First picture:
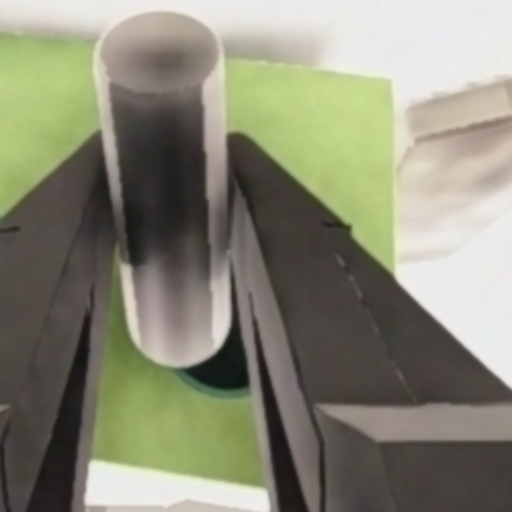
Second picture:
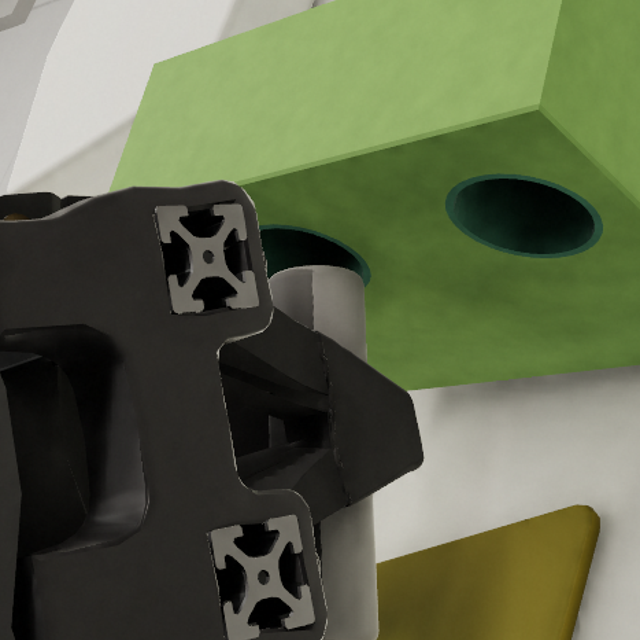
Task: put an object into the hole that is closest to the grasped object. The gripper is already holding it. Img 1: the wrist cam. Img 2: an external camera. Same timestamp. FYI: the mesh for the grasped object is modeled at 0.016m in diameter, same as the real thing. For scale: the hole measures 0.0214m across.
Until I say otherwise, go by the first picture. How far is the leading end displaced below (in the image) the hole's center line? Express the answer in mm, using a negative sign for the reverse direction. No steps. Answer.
1.9
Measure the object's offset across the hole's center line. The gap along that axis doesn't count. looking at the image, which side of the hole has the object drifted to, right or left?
left
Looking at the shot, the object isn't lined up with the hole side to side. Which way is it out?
Left
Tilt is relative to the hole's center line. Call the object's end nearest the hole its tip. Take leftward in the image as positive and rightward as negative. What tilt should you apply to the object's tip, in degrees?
2°
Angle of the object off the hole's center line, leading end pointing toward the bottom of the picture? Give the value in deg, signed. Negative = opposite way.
19
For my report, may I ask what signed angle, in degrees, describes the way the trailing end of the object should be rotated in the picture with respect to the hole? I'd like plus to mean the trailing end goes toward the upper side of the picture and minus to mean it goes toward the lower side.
-19°
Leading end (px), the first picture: (179, 321)
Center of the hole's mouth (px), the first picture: (226, 316)
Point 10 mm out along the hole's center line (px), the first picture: (228, 301)
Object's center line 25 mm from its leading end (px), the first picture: (171, 220)
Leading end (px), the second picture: (314, 275)
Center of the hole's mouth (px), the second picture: (302, 261)
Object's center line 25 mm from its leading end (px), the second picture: (319, 426)
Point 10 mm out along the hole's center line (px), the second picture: (287, 313)
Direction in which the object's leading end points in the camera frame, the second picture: [-0.02, -0.96, 0.28]
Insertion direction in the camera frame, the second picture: [0.25, -0.86, 0.44]
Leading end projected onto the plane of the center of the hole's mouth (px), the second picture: (322, 246)
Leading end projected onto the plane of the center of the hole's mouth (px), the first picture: (180, 329)
